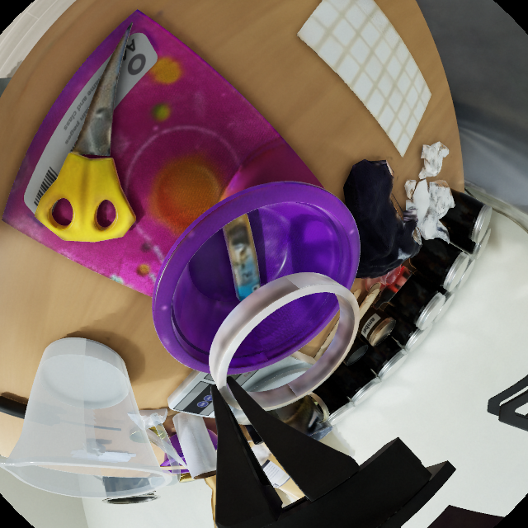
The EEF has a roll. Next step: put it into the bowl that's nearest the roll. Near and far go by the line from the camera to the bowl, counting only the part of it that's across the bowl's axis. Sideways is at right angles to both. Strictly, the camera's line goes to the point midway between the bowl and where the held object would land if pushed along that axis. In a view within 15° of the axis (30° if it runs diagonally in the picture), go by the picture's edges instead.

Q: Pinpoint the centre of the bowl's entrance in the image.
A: [274, 302]
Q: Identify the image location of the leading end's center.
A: [286, 344]
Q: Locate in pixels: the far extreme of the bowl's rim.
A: [302, 342]
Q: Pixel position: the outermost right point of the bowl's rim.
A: [350, 243]
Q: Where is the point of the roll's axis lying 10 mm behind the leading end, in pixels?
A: [294, 354]
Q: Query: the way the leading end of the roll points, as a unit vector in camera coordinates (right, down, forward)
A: [-0.45, -0.37, 0.81]
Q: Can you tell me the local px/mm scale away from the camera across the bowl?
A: 0.9
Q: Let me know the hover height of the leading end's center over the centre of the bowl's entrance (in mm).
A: 30 mm
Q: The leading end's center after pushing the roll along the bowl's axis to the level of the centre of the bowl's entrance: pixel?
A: [263, 312]
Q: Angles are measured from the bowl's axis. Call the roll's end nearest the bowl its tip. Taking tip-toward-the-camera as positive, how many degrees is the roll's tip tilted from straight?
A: -7 degrees
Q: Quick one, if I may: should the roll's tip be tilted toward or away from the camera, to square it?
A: Toward
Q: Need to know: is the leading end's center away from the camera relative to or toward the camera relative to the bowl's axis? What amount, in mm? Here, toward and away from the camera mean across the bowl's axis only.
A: Away, 2 mm
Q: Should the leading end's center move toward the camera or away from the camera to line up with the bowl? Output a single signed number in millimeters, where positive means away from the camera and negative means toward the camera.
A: -2
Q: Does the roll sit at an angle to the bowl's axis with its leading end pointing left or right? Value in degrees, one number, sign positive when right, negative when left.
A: -4
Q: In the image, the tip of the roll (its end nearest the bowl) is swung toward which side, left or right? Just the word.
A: left
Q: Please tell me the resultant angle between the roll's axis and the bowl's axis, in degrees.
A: 8 degrees
